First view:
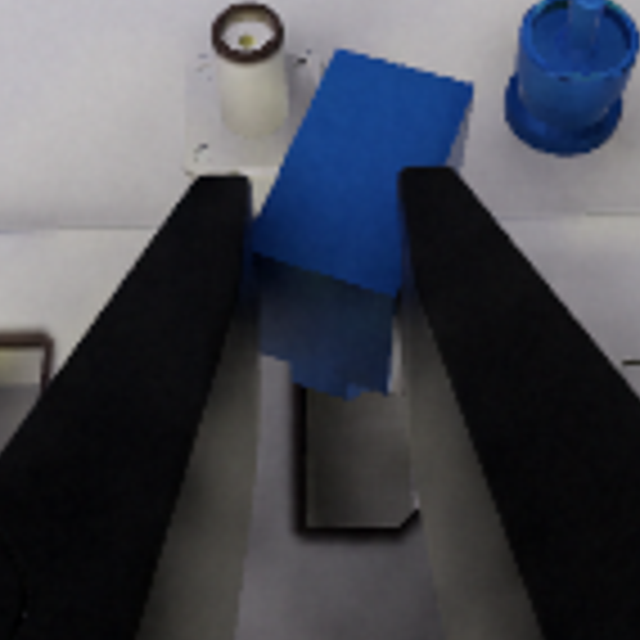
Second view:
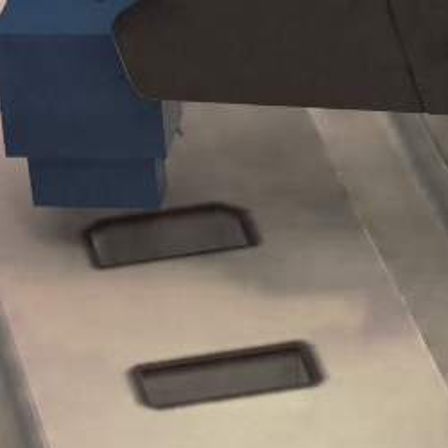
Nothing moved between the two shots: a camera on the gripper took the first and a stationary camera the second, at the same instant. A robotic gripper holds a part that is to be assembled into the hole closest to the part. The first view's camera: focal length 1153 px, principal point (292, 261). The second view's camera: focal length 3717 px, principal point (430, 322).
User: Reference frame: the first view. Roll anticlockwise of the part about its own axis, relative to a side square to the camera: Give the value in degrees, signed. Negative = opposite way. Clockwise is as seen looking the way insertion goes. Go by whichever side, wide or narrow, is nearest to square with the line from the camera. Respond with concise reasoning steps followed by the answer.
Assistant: Across its leading end, its midline runs from (320, 308) to (398, 333)
Square to the camera, that would run from (318, 319) to (400, 321)
So it's rolled about 18° clockwise
Final answer: -18
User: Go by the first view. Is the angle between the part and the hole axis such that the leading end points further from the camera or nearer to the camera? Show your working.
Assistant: If it were straight, the part would be seen about 26° from end-on
It's seen about 28° from end-on
Its top leans 28 - 26 = 2° further from the camera, so its leading end points nearer to the camera
Final answer: nearer
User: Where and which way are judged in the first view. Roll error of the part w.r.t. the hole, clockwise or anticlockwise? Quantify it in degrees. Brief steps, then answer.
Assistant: Across its leading end, its midline runs from (320, 308) to (398, 333)
Matched to the hole, that would run from (318, 321) to (400, 319)
So it's rolled about 21° clockwise
Final answer: clockwise, 21°
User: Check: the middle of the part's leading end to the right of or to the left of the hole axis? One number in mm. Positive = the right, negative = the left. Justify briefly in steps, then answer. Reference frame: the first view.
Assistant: Leading end at (359, 320), hole at (361, 428)
Gap along the axis ≈ 7.2 mm
Pushed straight in, it lands at (359, 352)
Its miss has a component of 2.7 px to the left
Scale that way ≈ 9.94 px/mm
Offset = 2.7 / 9.94 = 0.3 mm
Final answer: -0.3
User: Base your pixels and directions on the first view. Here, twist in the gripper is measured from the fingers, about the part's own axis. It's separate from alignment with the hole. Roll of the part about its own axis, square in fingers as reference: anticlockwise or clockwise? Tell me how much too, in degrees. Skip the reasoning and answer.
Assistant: clockwise, 22°
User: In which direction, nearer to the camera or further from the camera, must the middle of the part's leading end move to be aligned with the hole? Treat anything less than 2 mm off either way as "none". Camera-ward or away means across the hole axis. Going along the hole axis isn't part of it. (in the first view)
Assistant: nearer
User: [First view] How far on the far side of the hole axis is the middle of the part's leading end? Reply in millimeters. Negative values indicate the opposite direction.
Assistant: 8.3
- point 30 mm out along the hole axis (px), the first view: (362, 286)
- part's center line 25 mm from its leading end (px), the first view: (361, 171)
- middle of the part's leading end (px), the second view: (102, 193)
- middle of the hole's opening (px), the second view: (168, 233)
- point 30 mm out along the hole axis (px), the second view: (155, 27)
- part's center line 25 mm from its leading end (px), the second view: (83, 19)
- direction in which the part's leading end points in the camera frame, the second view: [0.05, 0.86, 0.51]
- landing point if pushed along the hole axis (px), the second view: (105, 242)
